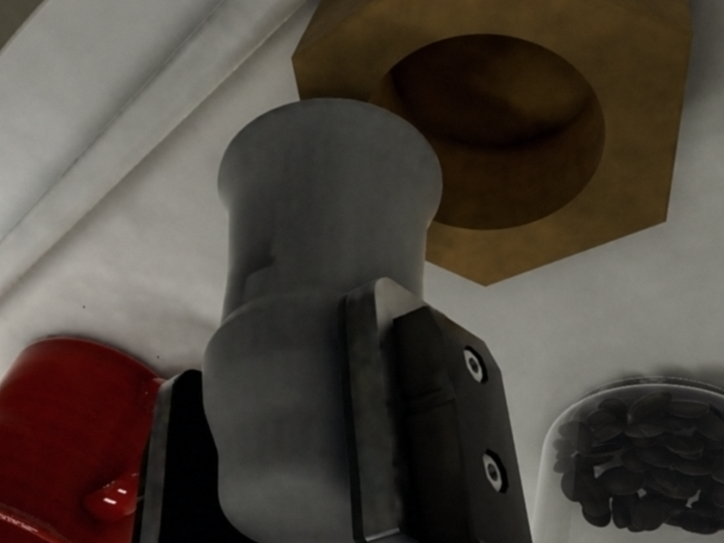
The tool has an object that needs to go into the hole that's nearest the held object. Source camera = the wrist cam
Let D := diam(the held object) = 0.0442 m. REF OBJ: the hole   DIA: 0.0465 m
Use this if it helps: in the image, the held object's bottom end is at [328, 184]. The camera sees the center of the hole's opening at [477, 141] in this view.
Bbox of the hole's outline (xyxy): [363, 34, 605, 230]
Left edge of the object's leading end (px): [218, 172]
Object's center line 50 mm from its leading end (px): [318, 401]
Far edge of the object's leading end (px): [313, 256]
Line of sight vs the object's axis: 44°
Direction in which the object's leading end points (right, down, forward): [0.10, -0.76, 0.64]
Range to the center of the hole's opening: 17.0 cm
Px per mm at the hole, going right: 5.1
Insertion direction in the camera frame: [0.30, -0.68, 0.67]
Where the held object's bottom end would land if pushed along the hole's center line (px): [343, 142]
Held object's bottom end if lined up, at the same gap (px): [469, 185]

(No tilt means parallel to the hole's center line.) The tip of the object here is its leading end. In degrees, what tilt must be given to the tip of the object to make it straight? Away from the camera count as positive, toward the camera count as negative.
+4°

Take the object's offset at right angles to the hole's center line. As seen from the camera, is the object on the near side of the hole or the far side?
far

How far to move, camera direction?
8.4 mm toward the camera.

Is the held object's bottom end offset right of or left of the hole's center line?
Left

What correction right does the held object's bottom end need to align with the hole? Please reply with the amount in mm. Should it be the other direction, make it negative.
26.2

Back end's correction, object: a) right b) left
b

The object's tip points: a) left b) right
a
